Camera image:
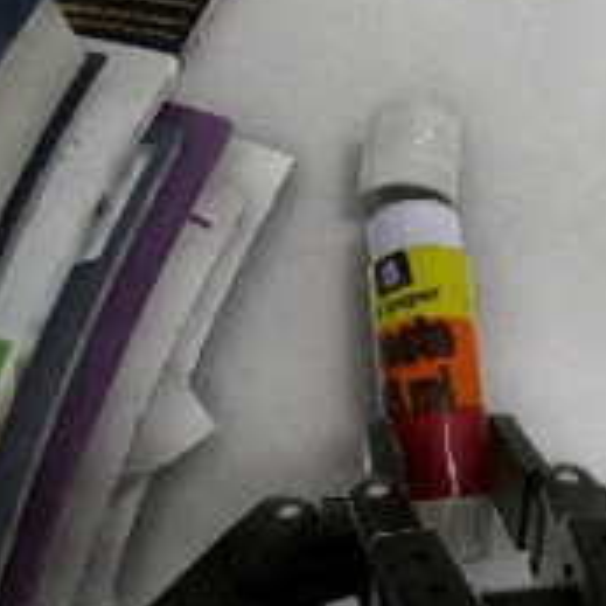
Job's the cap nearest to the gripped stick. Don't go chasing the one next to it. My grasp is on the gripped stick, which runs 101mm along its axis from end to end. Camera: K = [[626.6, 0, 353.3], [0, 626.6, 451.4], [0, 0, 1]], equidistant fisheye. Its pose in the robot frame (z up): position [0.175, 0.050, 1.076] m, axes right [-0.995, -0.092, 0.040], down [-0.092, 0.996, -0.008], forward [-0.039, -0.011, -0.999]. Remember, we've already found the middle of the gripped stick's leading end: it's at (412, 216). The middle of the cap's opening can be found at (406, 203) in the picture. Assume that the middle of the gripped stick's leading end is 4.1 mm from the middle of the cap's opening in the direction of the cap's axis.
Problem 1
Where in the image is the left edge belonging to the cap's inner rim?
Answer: (362, 200)
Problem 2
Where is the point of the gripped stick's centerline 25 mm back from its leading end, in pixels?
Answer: (421, 293)
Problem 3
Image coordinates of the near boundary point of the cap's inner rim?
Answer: (407, 185)
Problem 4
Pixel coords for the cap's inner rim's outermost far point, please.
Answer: (405, 220)
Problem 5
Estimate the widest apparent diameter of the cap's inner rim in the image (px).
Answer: 90
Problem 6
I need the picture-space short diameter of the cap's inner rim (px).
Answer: 35
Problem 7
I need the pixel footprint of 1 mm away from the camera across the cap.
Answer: 1.3
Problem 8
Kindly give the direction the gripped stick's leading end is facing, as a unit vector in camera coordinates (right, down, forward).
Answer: [-0.08, -0.99, 0.07]
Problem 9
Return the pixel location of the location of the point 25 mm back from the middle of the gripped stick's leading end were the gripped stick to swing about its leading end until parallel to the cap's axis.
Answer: (406, 294)
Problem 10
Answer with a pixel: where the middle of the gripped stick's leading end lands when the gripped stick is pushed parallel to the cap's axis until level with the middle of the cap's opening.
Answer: (413, 204)
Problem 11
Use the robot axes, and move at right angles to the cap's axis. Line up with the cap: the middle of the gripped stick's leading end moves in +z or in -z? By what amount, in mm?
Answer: Hard to tell from this view: somewhere between 5.0 mm -z and 6.0 mm +z. A closer look or another angle would help.
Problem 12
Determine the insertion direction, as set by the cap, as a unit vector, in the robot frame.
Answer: [0.00, -1.00, 0.00]
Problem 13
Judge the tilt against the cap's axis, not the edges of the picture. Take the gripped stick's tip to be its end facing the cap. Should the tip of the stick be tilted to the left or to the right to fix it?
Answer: The tip should be tilted to the right.
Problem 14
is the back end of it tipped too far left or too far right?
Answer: right
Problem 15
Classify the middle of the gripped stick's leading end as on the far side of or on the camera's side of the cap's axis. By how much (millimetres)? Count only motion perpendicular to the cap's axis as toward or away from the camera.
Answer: Hard to tell from this view: somewhere between 8.0 mm to the camera's side and 4.0 mm to the far side. I'd look again from closer, or from another side.
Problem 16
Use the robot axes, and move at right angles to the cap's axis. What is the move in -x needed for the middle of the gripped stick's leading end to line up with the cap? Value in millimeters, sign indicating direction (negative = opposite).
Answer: -2.0
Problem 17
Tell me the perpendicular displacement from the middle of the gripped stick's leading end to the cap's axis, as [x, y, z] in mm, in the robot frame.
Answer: [2.0, 0.0, -0.4]
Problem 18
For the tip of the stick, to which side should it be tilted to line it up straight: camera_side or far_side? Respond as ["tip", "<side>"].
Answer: ["tip", "camera_side"]
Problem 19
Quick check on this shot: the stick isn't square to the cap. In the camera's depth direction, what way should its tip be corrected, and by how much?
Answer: Toward the camera, 3°
